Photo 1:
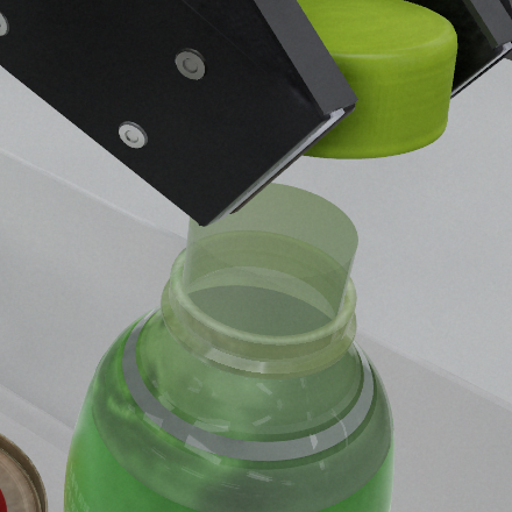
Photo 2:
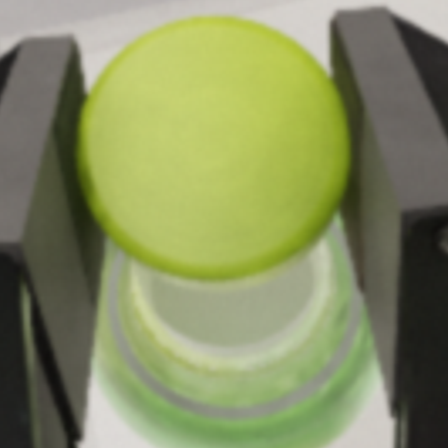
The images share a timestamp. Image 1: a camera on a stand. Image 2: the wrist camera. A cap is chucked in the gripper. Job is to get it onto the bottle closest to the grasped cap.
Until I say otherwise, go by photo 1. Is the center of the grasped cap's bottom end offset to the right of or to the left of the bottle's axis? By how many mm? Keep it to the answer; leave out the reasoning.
4.9 mm right

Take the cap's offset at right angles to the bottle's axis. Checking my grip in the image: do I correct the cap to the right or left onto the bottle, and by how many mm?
Left, 4.9 mm

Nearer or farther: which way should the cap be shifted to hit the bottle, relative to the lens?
Farther

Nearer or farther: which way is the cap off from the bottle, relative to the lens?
Nearer

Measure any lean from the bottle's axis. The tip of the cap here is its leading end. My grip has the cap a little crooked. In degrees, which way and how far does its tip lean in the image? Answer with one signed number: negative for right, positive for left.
-6°

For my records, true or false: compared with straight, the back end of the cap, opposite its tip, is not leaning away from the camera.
False

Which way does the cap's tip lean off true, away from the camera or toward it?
Toward
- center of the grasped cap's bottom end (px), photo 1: [331, 113]
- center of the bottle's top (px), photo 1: [273, 226]
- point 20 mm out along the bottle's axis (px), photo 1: [296, 104]
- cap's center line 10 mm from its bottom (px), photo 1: [338, 37]
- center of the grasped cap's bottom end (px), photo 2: [217, 164]
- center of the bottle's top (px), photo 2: [228, 256]
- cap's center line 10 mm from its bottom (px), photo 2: [212, 145]
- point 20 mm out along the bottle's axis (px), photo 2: [221, 216]
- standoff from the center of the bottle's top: 21.3 mm
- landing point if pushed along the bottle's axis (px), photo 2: [225, 214]
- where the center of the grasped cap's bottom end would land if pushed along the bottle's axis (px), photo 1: [304, 245]

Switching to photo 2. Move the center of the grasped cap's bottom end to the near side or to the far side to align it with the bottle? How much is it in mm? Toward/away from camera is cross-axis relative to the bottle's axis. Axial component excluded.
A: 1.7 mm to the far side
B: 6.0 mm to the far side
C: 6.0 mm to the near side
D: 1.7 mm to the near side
C

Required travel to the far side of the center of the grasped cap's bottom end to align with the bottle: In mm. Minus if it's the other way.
-6.0
